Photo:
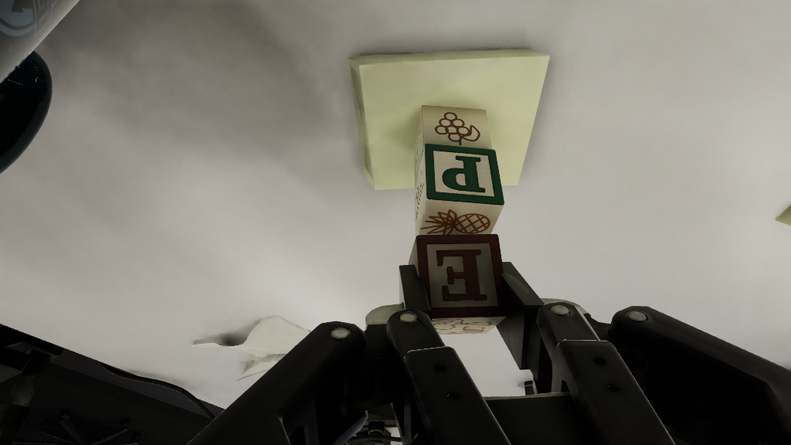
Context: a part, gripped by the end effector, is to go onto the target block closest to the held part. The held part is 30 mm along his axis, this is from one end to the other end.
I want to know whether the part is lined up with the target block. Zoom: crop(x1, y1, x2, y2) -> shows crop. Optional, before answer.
crop(320, 140, 540, 360)
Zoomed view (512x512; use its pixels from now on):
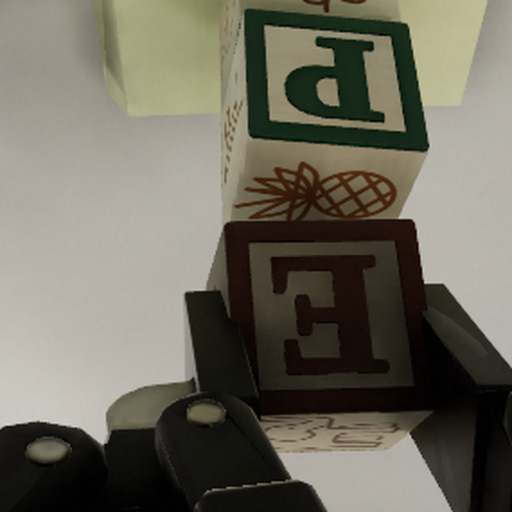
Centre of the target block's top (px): (320, 198)
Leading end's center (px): (303, 253)
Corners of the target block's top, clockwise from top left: (248, 134), (432, 149), (383, 254), (221, 242)
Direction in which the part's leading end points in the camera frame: [-0.04, -0.91, 0.41]
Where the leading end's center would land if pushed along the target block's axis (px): (299, 201)
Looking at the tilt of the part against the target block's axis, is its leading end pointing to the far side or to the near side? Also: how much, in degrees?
14.3° to the near side
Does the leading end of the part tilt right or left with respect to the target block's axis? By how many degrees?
1.1° left
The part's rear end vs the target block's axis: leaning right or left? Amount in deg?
1.1° right
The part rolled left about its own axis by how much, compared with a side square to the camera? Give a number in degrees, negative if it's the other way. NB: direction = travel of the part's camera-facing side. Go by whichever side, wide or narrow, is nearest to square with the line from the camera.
-12.2
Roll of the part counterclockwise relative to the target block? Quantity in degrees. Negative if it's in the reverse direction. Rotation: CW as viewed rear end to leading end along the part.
2.4
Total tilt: 14.4°
